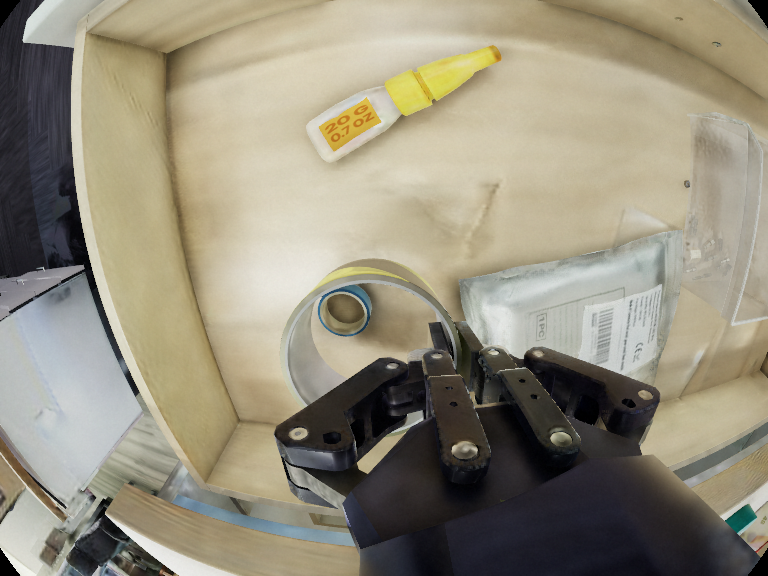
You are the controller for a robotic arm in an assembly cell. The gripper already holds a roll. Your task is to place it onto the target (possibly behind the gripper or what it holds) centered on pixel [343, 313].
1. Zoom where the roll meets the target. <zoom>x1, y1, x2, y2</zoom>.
<zoom>270, 220, 490, 440</zoom>
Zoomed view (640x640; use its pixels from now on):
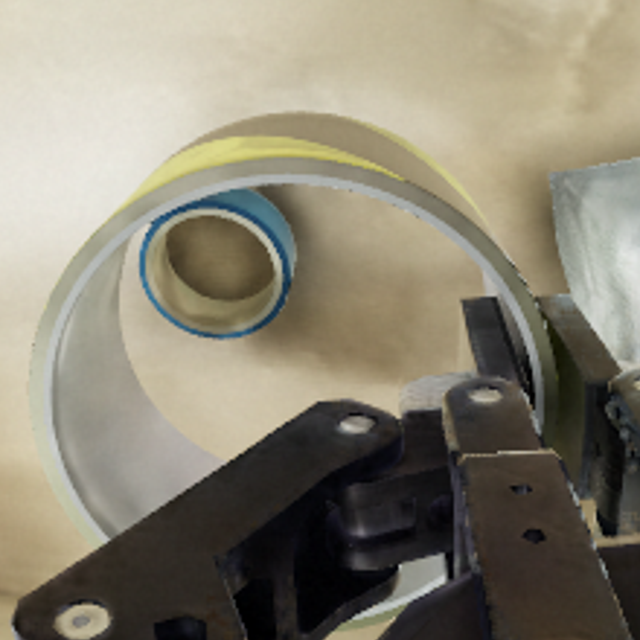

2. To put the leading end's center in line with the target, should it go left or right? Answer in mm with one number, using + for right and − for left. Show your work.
Leading end at (301, 315), target at (213, 272)
Gap along the axis ≈ 9.9 mm
Pushed straight on, it lands at (306, 293)
Its miss has a component of 95.0 px right
Scale that way ≈ 4.53 px/mm
Offset = 95.0 / 4.53 = 21.0 mm
Final answer: -21.0

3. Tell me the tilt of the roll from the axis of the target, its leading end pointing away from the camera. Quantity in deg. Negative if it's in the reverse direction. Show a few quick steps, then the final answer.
If it were straight, the roll would be seen about 30° from end-on
It's seen about 20° from end-on
Its back end leans 30 - 20 = 10° toward the camera, so its leading end points away from the camera
Final answer: 10
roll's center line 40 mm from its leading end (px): (293, 393)
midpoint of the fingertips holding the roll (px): (511, 345)
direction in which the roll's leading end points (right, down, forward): [0.00, -0.21, 0.98]
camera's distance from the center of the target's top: 20.6 cm
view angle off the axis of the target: 29°
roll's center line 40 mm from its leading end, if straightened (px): (277, 428)
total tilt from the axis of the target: 11°
